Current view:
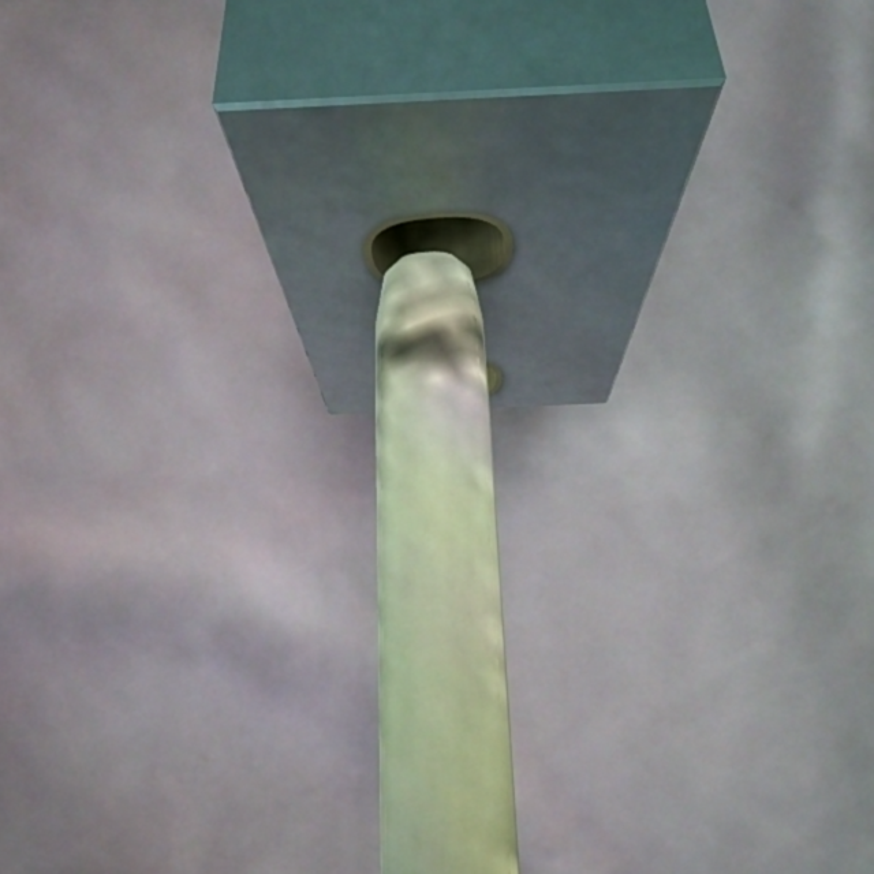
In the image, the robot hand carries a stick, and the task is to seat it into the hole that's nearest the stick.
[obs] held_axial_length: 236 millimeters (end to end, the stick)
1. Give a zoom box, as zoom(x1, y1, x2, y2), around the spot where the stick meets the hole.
zoom(130, 140, 670, 680)
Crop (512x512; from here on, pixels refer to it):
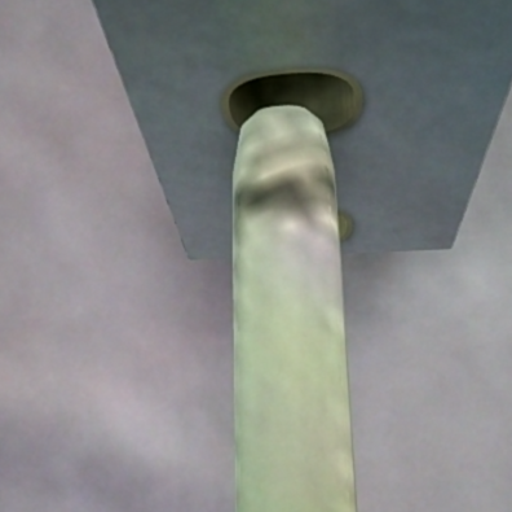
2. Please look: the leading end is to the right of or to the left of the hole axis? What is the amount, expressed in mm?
Left, 2 mm
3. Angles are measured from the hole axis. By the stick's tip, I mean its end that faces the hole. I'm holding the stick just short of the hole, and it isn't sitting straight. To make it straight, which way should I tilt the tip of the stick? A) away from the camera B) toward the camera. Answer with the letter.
A
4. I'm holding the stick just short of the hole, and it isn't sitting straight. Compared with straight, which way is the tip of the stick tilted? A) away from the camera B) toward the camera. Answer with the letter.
B
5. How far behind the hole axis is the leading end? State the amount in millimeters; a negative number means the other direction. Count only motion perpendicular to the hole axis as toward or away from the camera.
0
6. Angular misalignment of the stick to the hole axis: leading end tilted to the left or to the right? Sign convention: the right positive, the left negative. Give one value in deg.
-1
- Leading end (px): (281, 116)
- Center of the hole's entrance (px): (292, 106)
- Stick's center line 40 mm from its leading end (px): (291, 382)
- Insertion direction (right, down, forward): [-0.03, -0.91, 0.42]
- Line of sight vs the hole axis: 51°
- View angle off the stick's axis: 58°
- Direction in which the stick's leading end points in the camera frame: [-0.04, -0.94, 0.33]
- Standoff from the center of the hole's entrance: 2 mm
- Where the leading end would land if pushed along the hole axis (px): (281, 105)
